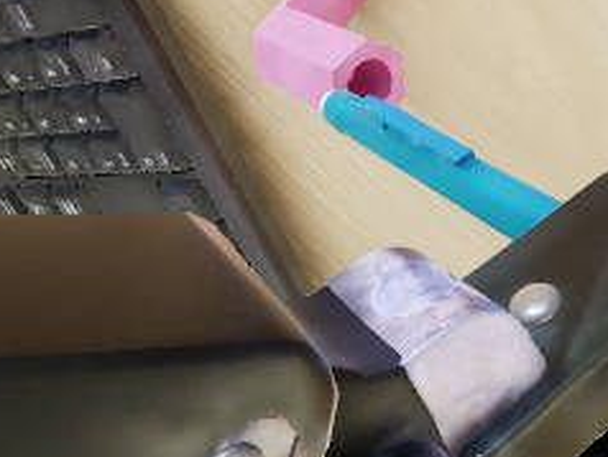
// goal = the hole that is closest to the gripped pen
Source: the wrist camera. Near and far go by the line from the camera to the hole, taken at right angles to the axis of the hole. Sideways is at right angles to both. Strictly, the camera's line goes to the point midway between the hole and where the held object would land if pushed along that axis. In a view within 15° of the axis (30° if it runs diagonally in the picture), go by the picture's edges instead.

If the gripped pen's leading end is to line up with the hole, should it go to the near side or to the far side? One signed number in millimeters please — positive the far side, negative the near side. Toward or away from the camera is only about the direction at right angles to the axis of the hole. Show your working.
Leading end at (332, 104), hole at (369, 85)
Gap along the axis ≈ 1.2 mm
Pushed straight in, it lands at (330, 103)
Its miss has a component of 27.7 px to the near side
Scale that way ≈ 3.82 px/mm
Offset = 27.7 / 3.82 = 7.3 mm
=> 7.3
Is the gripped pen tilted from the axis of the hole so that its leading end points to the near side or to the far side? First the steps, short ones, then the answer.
If it were straight, the gripped pen would be seen about 35° from end-on
It's seen about 27° from end-on
Its rear end leans 35 - 27 = 8° to the near side, so its leading end points to the far side
=> far side
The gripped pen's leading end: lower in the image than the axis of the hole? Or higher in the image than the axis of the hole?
lower
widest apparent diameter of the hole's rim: 54 px
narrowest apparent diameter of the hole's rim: 43 px
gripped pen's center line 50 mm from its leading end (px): (455, 175)
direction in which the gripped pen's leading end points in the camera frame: [-0.43, -0.23, 0.87]
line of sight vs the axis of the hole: 37 degrees
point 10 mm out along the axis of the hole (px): (396, 97)
